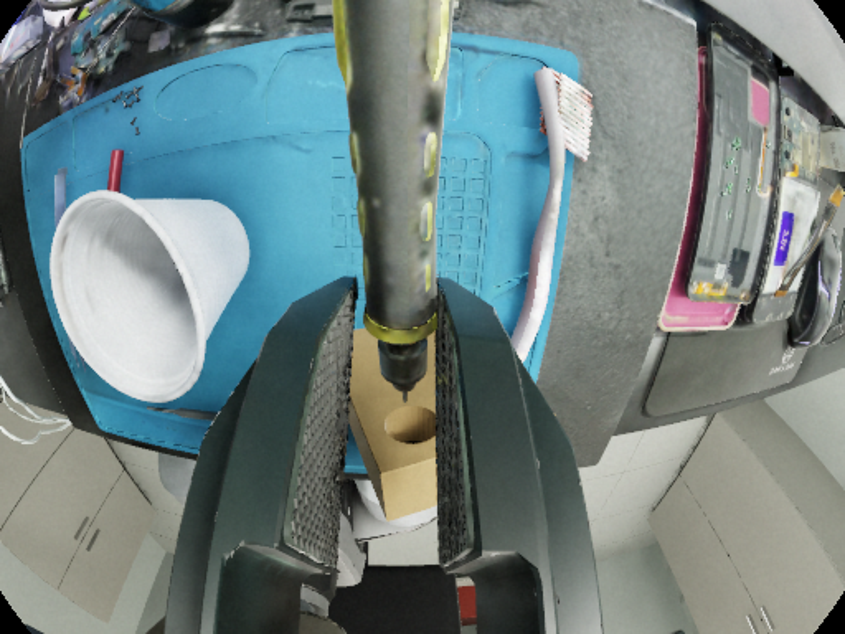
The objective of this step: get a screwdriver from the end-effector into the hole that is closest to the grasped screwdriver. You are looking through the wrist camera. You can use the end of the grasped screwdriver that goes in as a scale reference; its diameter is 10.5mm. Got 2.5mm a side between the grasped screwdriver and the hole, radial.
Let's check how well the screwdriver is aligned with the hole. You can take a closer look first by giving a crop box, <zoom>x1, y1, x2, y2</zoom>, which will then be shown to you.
<zoom>280, 160, 610, 490</zoom>
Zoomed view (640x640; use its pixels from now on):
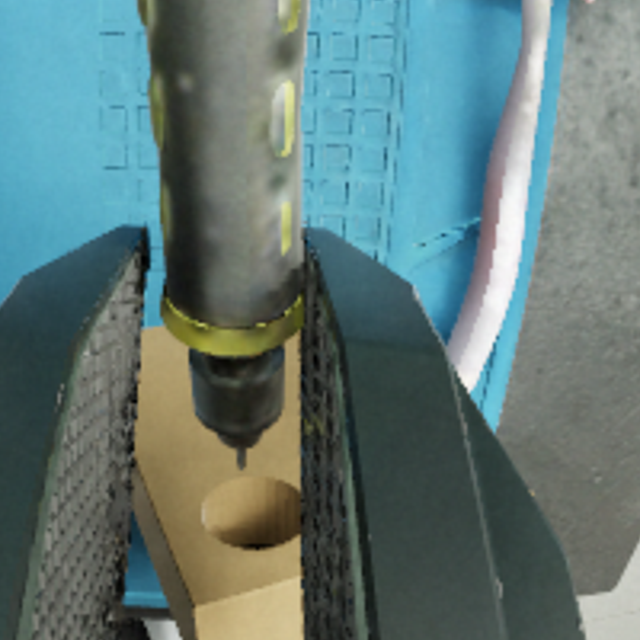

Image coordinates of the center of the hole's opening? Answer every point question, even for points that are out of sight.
[255, 510]

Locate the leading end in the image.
[241, 468]

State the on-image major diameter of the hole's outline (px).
109 px

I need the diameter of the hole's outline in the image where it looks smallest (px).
74 px

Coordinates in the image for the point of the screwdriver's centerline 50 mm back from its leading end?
[227, 95]

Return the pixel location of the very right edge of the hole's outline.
[310, 509]

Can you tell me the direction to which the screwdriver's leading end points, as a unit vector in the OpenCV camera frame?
[-0.01, 0.77, 0.64]

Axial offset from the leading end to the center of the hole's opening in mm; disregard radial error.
10.4 mm

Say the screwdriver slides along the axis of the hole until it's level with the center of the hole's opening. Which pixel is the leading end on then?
[243, 524]

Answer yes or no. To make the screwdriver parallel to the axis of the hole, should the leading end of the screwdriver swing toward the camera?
Yes

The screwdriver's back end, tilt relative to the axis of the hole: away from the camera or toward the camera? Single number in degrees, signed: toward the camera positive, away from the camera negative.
14

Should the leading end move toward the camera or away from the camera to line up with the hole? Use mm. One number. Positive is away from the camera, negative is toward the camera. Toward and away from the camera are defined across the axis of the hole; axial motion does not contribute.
2.8

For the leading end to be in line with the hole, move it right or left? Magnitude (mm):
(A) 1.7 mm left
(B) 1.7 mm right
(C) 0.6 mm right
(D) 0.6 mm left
B

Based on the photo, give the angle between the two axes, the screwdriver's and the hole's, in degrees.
14 deg
